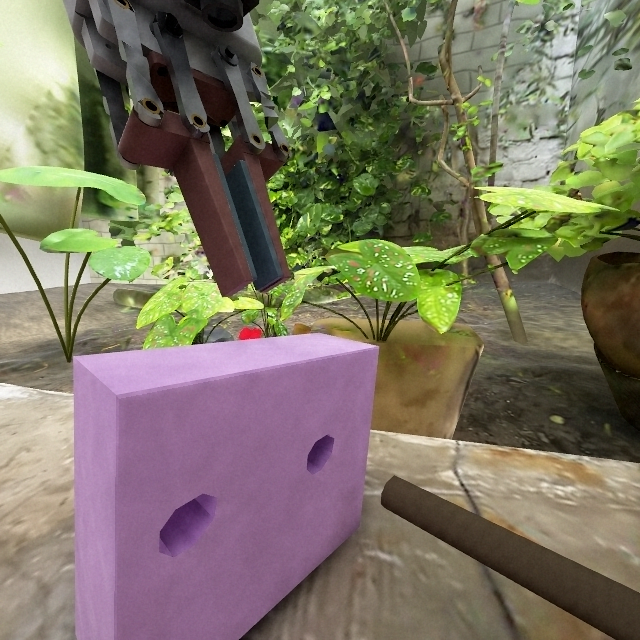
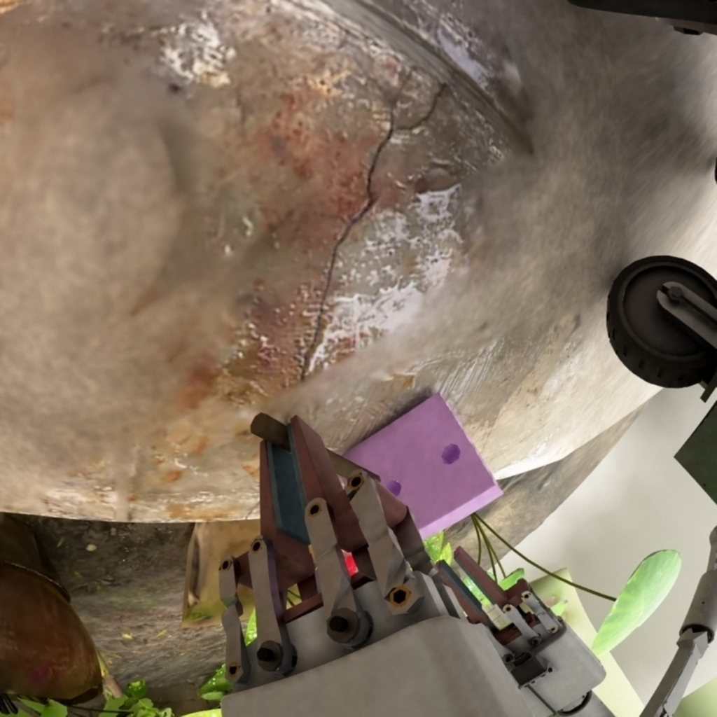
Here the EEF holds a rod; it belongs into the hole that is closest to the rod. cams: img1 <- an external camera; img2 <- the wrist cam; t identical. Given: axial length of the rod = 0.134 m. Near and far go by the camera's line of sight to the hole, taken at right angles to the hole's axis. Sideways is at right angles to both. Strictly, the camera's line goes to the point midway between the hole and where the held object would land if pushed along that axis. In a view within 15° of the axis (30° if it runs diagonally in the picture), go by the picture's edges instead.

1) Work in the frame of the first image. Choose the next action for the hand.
Tilt the rod's rear end 4 deg to the far side, pivoting on its leading end. Then guide it straight in.
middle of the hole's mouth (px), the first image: (321, 453)
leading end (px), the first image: (389, 490)
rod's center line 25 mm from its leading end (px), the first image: (462, 528)
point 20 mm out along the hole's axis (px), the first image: (360, 475)
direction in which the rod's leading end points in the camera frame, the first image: [-0.72, -0.09, 0.69]
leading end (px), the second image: (373, 481)
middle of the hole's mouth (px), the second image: (391, 489)
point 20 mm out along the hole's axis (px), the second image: (381, 484)
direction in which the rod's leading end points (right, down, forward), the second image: [0.44, 0.47, 0.76]
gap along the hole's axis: 32 mm
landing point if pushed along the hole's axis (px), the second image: (391, 490)
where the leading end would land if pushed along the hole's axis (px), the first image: (321, 453)

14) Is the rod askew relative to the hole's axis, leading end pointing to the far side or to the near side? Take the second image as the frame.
far side
